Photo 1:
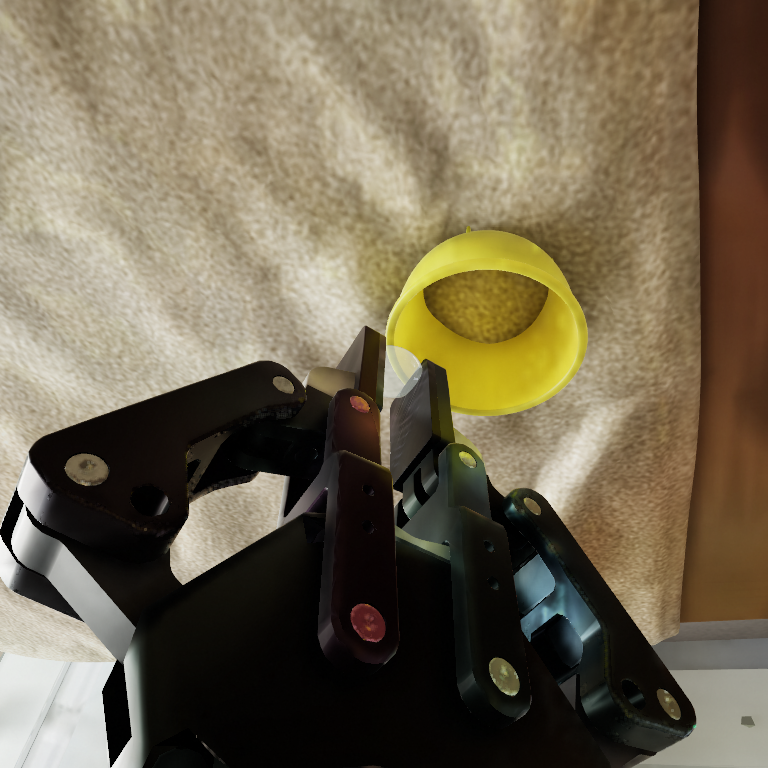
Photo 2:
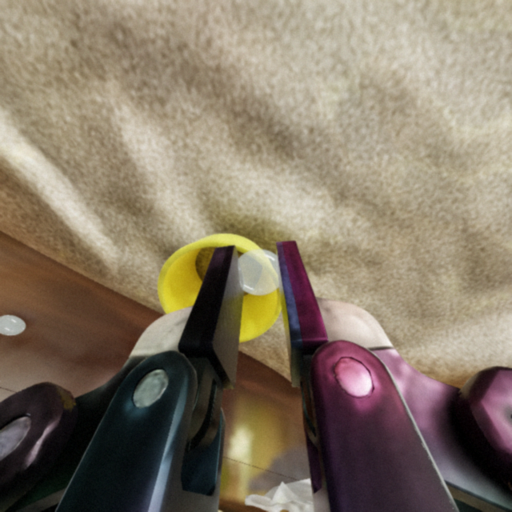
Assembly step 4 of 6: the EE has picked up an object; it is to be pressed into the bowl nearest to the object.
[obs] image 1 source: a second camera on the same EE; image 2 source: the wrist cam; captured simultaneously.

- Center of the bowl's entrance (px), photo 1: (483, 348)
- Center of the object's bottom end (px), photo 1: (392, 365)
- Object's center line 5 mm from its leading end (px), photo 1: (390, 376)
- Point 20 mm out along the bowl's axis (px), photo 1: (483, 394)
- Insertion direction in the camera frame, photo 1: [0.12, -0.68, 0.72]
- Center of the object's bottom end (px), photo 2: (258, 268)
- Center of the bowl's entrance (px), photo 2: (219, 300)
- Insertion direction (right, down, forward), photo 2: [0.03, -0.42, 0.91]
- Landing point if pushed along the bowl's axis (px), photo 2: (259, 262)
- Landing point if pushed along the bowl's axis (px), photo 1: (393, 354)
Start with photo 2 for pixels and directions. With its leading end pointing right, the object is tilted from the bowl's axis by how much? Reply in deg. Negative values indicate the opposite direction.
-1
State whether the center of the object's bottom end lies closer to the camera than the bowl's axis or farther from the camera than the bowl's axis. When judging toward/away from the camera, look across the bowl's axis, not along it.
Closer
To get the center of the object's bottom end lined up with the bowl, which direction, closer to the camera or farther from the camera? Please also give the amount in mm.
Farther, 23.8 mm
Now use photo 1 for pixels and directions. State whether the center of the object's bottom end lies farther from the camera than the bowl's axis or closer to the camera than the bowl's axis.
Farther
